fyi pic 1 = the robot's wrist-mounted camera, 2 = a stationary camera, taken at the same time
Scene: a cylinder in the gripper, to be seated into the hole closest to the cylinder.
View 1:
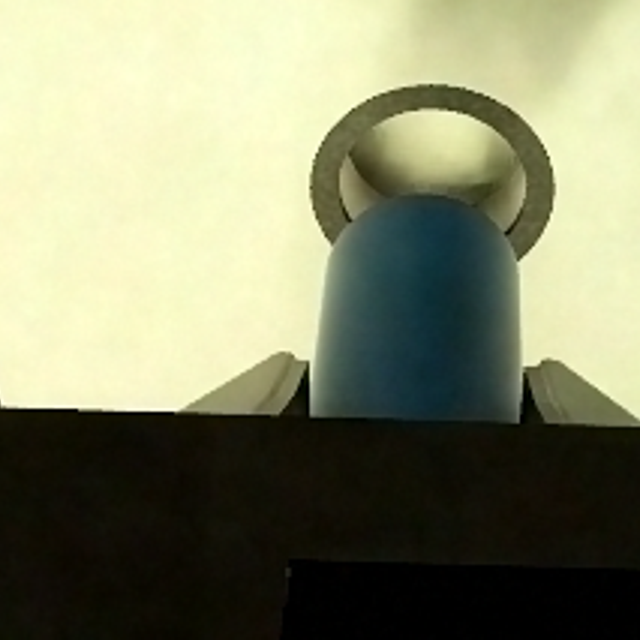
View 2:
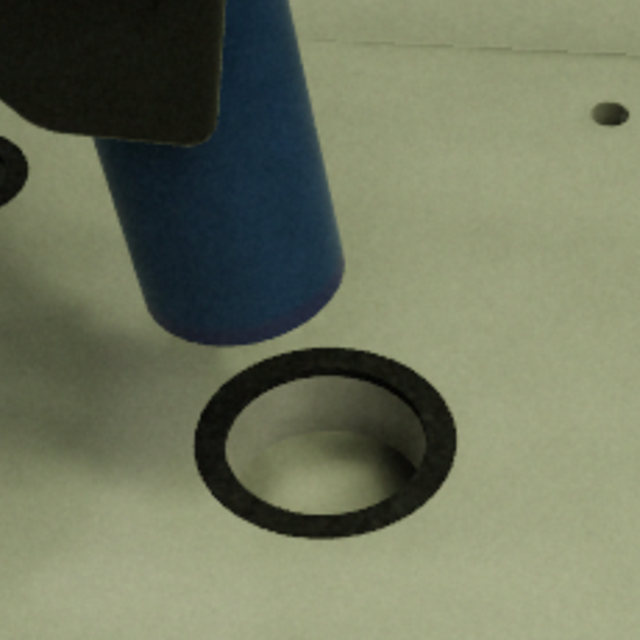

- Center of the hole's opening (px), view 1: (432, 189)
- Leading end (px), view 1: (422, 279)
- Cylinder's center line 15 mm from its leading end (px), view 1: (416, 392)
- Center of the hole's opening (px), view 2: (325, 439)
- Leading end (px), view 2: (245, 279)
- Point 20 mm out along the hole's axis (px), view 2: (315, 263)
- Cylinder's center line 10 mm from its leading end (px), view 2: (218, 180)
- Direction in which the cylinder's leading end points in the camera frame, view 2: [0.10, 0.63, 0.77]
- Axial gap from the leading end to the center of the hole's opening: 18.7 mm
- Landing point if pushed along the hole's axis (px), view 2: (260, 442)
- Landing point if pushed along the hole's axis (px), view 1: (431, 138)

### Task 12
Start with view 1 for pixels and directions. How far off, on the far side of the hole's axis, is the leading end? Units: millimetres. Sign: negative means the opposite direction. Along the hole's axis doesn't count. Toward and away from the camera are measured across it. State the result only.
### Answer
-5.5

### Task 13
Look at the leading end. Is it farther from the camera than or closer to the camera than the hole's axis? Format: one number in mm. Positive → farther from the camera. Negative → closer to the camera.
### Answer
-5.5

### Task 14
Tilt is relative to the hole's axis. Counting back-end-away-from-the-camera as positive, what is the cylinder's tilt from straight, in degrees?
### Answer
-8 degrees

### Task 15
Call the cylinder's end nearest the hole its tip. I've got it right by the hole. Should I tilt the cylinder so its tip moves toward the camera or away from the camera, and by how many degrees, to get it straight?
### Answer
Tip toward the camera, 8°
